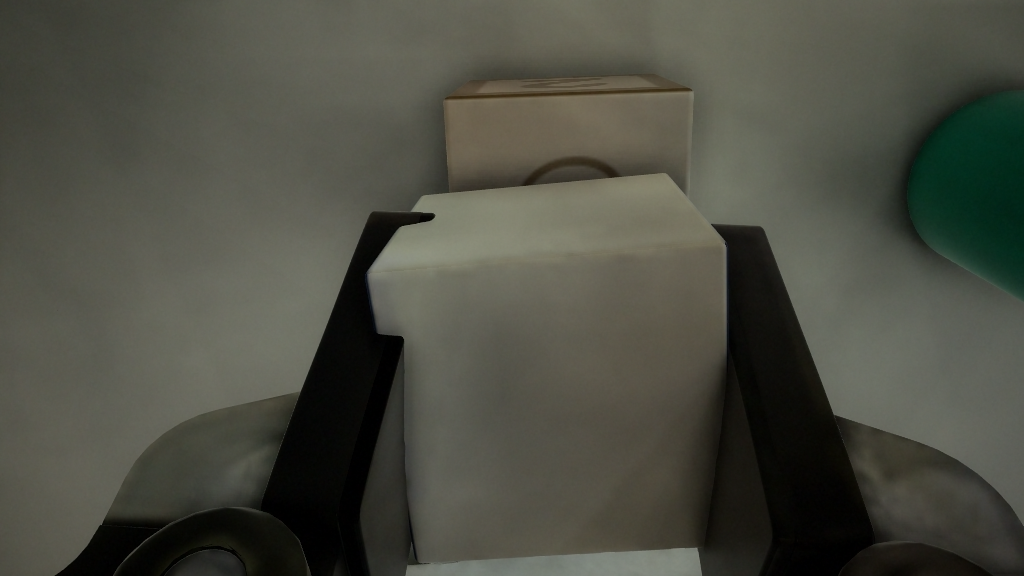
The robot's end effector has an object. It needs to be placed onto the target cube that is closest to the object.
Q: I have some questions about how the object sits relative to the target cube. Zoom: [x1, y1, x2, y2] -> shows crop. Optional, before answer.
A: [270, 0, 820, 550]
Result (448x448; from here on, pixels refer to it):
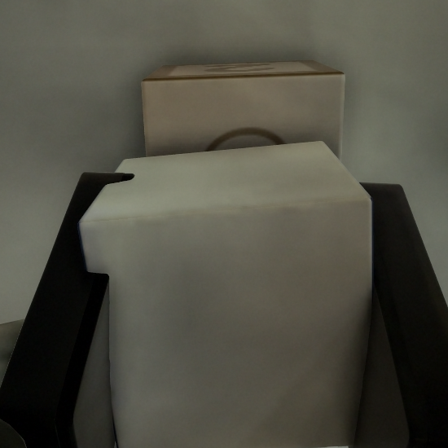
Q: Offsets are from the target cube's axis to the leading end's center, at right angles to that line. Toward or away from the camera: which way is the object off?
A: Away from the camera
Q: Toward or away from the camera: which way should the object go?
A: Toward the camera
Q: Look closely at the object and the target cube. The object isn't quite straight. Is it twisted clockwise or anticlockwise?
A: anticlockwise
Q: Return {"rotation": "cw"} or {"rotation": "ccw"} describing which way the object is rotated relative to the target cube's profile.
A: {"rotation": "ccw"}
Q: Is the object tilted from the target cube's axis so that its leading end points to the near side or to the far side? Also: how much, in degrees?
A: 0 degrees
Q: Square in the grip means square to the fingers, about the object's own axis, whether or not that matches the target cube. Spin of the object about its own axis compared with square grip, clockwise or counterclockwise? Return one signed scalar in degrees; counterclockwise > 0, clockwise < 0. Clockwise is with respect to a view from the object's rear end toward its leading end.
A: 7
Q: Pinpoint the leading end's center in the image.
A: (230,244)
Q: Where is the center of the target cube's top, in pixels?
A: (243,175)
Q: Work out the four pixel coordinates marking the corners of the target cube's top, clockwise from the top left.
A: (139,78), (347,70), (338,264), (152,268)
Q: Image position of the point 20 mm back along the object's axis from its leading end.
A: (232,300)
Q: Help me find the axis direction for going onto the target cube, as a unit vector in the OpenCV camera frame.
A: [0.04, -0.34, 0.94]
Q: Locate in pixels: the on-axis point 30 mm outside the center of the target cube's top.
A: (253,244)
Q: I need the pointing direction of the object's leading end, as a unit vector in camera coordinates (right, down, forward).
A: [0.04, -0.33, 0.94]
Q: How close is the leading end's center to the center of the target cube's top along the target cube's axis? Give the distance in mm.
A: Can't tell exactly when looking along the axis: probably 0 to 10 mm. A look from the side would settle it.
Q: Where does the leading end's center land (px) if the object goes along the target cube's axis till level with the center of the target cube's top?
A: (230,237)
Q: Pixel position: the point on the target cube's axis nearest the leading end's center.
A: (244,180)
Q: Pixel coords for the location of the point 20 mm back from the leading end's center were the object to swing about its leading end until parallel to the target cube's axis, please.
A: (232,300)
